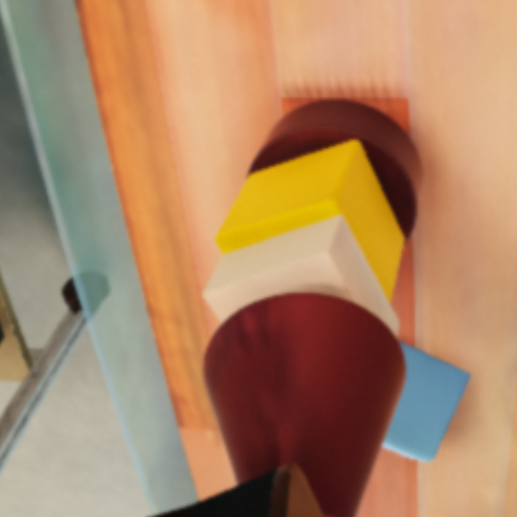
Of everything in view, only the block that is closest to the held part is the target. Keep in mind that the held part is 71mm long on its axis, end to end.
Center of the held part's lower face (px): [304, 369]
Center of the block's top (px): [296, 330]
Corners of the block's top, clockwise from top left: [199, 294], [329, 251], [393, 367], [269, 398]
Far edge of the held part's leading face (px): [282, 437]
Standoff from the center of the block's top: 4.6 mm
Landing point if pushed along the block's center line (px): [309, 354]
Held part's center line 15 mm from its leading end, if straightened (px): [287, 423]

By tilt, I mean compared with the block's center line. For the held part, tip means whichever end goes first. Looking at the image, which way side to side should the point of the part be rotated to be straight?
Right

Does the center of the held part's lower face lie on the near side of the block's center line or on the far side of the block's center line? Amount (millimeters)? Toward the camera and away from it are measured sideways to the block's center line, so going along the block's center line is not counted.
5.0 mm to the far side

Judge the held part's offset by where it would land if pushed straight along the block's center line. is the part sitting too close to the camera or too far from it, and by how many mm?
too far from the camera, 5.0 mm
